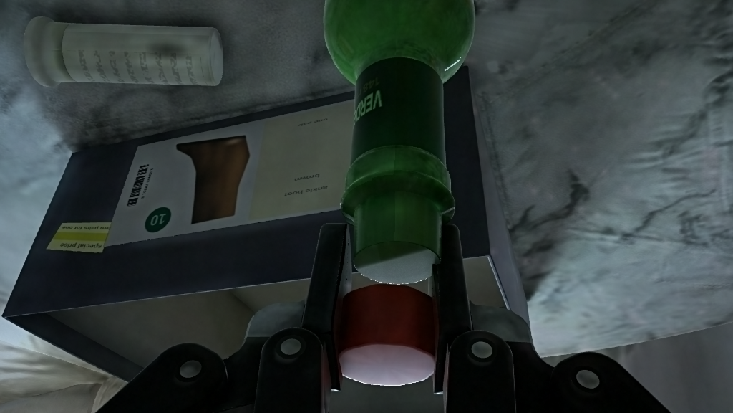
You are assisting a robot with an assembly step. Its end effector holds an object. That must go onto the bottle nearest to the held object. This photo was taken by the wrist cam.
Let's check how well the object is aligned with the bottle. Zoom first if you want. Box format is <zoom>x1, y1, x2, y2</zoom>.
<zoom>270, 213, 470, 413</zoom>
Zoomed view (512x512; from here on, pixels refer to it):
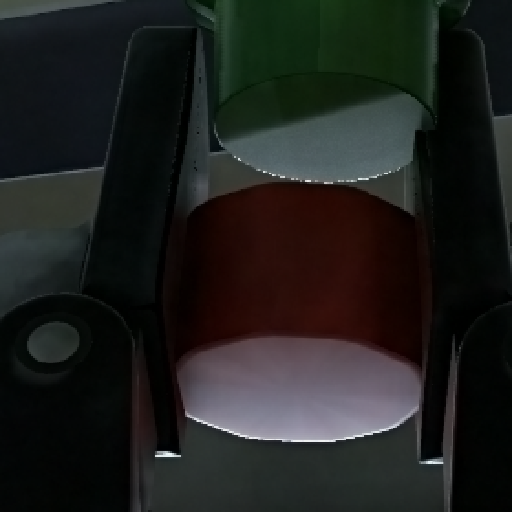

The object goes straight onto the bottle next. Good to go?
No. Tilt the object's back end 5 degrees away from the viewer, pivoting on its leading end. Move the object 1.9 mm to the right and 10.1 mm toward the viewer. Then push it straight on.
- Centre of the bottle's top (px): (324, 131)
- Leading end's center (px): (301, 245)
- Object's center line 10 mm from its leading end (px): (299, 345)
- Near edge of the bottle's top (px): (326, 71)
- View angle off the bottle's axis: 61 degrees
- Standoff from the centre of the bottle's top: 6.6 mm
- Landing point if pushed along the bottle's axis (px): (302, 182)
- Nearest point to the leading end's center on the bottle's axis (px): (323, 197)
